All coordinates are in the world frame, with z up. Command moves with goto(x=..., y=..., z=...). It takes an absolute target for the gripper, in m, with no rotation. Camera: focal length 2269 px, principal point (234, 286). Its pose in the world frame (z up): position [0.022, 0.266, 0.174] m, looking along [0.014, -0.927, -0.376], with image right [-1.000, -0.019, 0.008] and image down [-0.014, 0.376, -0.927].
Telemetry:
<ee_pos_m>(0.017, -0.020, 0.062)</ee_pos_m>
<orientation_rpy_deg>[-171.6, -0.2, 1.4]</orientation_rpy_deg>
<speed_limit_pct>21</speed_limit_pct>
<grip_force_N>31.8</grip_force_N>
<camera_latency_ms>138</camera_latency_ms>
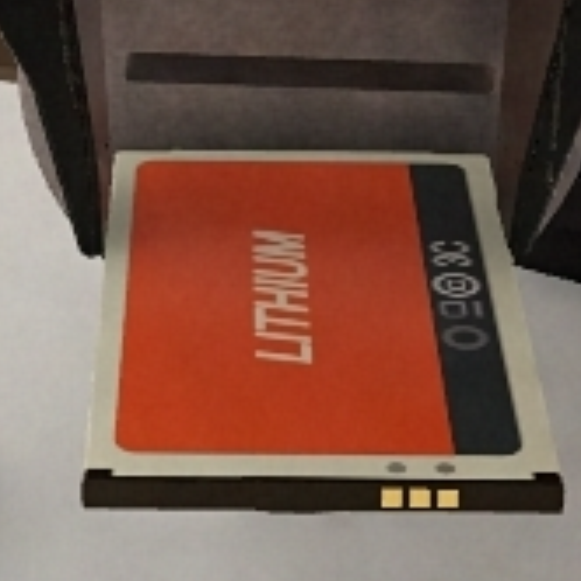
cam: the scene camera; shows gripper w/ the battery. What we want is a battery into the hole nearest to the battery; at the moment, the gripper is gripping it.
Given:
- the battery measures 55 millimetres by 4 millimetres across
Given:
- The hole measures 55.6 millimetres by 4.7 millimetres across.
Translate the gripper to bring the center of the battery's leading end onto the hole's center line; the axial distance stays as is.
goto(x=0.016, y=-0.020, z=0.073)
